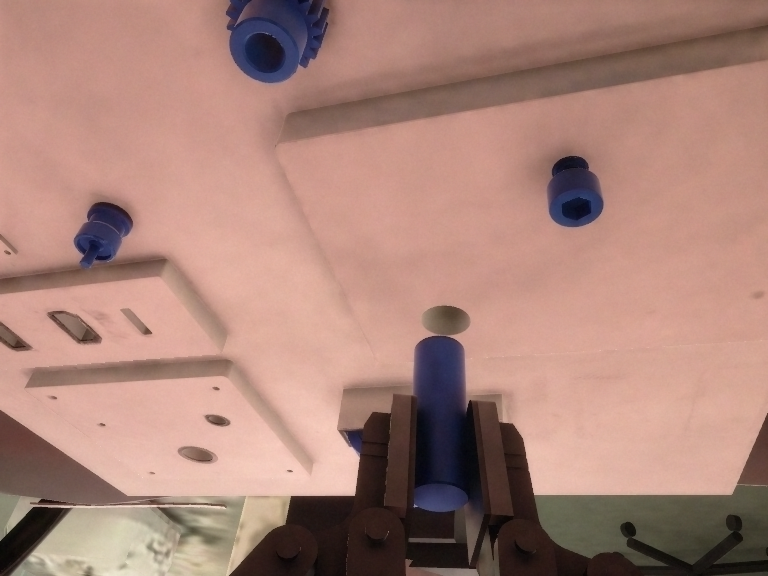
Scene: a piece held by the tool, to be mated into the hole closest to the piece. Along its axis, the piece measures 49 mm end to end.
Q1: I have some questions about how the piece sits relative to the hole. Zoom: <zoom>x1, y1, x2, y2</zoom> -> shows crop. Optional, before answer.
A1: <zoom>250, 186, 640, 576</zoom>
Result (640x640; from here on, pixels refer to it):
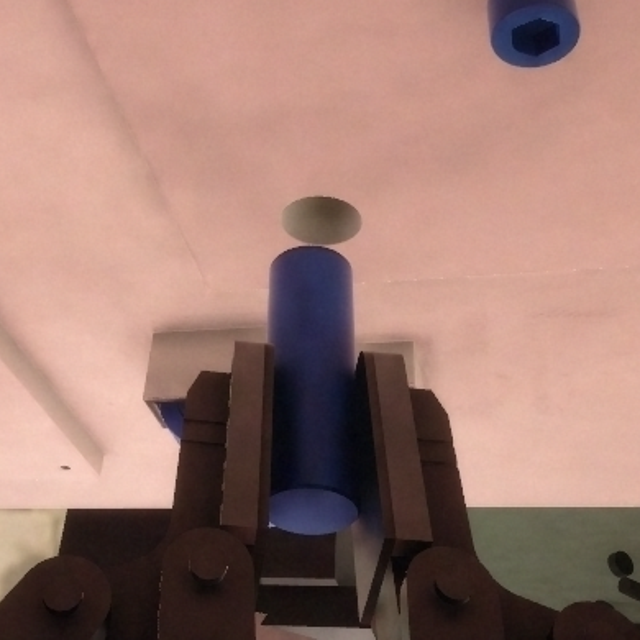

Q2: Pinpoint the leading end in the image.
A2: (310, 271)

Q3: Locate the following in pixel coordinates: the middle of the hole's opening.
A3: (320, 221)

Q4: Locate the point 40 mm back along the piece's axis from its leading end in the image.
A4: (310, 458)

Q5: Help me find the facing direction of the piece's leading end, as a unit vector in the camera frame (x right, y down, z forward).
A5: [0.07, -0.69, 0.72]

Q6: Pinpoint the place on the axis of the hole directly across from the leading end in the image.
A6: (318, 294)

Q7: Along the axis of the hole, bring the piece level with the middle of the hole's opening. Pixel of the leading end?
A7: (314, 197)

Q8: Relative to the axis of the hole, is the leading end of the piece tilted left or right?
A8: left

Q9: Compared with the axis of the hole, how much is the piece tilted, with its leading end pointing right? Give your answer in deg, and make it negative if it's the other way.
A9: -2

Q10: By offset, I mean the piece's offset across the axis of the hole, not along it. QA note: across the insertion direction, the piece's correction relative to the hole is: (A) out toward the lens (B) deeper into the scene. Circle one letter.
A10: B

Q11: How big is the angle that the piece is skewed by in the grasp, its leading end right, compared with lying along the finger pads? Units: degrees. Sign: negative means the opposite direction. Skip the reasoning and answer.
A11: 1

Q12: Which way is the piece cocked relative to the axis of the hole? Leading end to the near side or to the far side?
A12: far side

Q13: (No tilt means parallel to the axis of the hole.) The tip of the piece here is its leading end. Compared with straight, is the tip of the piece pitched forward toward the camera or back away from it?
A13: The tip is pitched back away from the camera.
